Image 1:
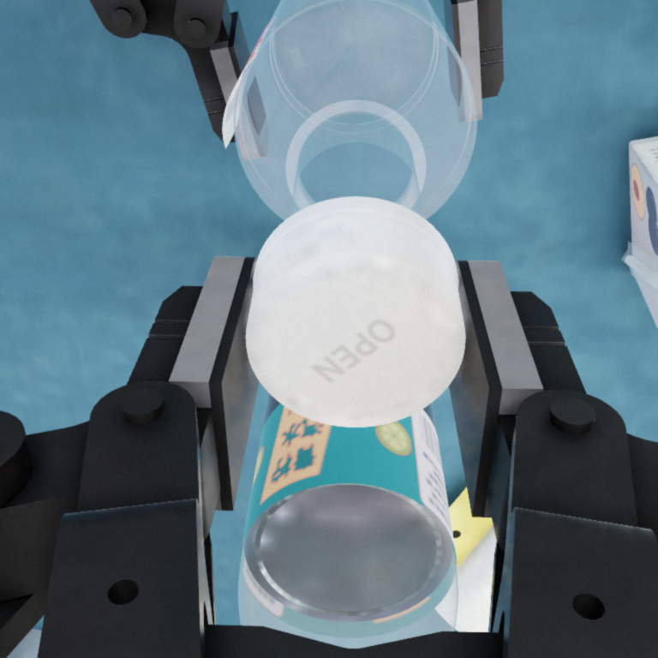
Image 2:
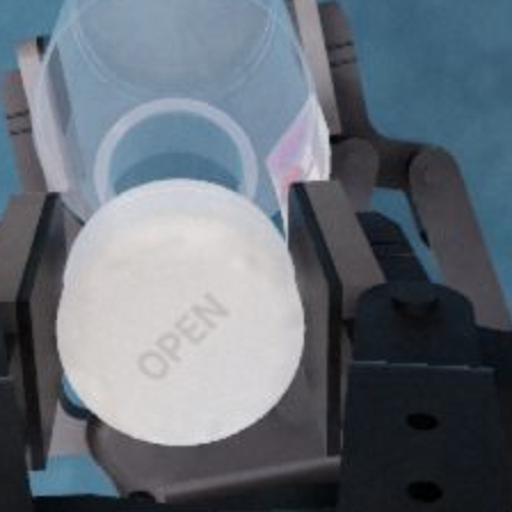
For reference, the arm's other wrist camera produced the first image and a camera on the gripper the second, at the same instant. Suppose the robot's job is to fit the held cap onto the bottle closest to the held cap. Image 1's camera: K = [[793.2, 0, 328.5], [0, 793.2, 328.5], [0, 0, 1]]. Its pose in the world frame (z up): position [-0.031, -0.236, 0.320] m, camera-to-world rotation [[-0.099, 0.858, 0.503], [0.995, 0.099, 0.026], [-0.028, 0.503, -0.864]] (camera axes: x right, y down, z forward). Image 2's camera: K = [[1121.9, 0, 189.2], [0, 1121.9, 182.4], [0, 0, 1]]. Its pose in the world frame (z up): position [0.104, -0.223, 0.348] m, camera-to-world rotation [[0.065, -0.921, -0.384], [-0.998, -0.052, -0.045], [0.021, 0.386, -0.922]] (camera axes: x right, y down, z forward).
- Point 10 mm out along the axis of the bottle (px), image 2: (177, 200)
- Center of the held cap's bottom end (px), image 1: (355, 287)
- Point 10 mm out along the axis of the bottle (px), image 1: (355, 188)
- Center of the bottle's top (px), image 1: (355, 172)
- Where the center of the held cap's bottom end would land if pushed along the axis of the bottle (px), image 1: (355, 184)
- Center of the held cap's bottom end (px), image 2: (179, 289)
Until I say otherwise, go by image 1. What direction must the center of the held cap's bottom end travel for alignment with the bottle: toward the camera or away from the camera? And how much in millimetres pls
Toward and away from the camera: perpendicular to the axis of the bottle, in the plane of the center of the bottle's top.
Toward, 2.8 mm
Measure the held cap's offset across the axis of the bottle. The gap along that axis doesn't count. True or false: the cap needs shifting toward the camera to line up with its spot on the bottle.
True
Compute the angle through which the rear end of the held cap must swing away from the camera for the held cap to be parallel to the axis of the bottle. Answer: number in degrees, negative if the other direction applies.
-7
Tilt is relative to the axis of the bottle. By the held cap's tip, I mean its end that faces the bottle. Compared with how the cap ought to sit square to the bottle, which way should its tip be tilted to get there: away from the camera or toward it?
Away from the camera
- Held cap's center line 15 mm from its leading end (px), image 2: (180, 331)
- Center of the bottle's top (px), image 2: (176, 178)
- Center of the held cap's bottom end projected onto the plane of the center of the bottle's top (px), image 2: (176, 164)
